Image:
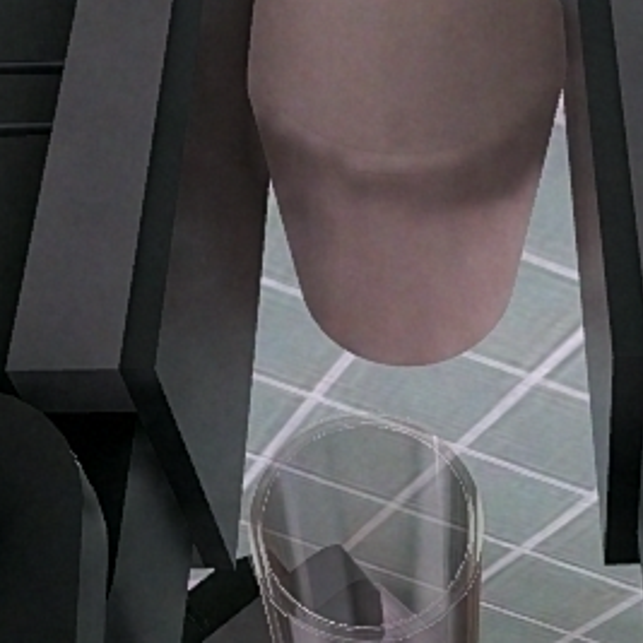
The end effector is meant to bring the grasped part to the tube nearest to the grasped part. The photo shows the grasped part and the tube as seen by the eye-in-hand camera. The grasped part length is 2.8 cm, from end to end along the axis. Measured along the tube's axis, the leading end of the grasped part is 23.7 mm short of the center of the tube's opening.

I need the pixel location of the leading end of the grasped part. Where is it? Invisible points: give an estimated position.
(406, 275)

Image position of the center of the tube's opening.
(365, 519)

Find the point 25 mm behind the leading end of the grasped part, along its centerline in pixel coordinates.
(403, 57)

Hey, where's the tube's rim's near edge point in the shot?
(371, 624)

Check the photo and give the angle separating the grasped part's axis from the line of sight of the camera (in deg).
31 degrees

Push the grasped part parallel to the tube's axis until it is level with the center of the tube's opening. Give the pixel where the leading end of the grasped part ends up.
(411, 420)

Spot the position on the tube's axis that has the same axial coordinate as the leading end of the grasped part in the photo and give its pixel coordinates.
(352, 384)

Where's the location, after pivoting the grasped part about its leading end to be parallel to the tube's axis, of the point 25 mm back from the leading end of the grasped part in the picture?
(399, 63)

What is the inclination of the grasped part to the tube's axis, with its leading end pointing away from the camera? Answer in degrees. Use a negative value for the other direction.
-1

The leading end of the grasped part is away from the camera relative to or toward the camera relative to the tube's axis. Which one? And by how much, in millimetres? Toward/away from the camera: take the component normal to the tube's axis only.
away, 8 mm

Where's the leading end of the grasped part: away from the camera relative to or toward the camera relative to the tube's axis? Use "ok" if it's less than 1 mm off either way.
away
